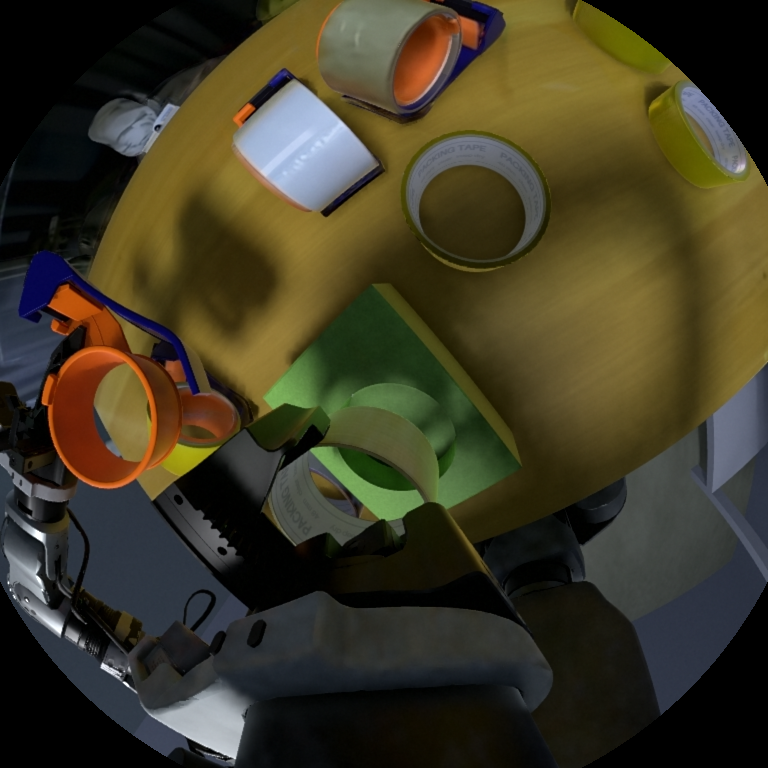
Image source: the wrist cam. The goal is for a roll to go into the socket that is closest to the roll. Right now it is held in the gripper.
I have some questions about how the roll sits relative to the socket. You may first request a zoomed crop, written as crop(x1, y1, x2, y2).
crop(260, 310, 540, 590)
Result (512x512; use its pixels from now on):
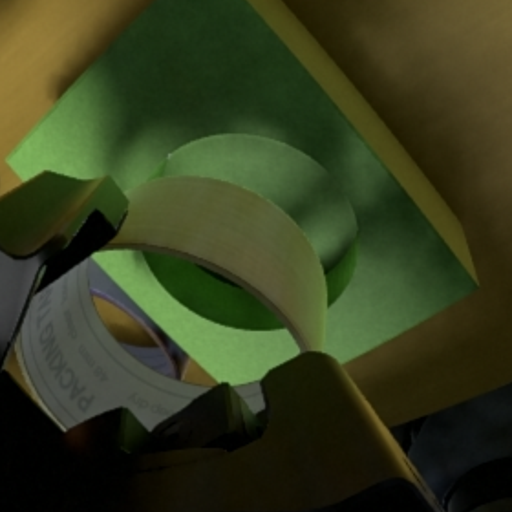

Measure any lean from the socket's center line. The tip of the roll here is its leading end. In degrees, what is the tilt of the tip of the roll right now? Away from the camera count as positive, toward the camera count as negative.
+5°

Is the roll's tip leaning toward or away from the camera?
It's leaning away from the camera.

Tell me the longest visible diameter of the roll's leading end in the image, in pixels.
251

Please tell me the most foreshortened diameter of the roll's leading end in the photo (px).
207

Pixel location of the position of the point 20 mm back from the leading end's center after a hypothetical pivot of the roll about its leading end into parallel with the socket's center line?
(179, 334)

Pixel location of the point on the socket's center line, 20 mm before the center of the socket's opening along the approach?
(230, 272)

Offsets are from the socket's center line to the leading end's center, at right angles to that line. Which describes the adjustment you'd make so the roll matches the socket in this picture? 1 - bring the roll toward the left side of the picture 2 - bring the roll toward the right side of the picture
2

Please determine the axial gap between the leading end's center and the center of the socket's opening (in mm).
30.7

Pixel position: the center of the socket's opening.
(243, 242)

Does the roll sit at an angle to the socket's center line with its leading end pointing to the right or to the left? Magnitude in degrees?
1° left

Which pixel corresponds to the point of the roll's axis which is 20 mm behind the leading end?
(182, 330)

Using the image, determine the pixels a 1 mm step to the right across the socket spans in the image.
2.8

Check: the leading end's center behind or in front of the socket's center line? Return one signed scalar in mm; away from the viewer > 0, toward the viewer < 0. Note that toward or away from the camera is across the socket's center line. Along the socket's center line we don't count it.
5.2

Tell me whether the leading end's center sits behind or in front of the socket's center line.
Behind

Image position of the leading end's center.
(198, 294)

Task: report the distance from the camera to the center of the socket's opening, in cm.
19.5 cm

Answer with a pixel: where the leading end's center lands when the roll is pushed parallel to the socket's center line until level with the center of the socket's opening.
(222, 246)
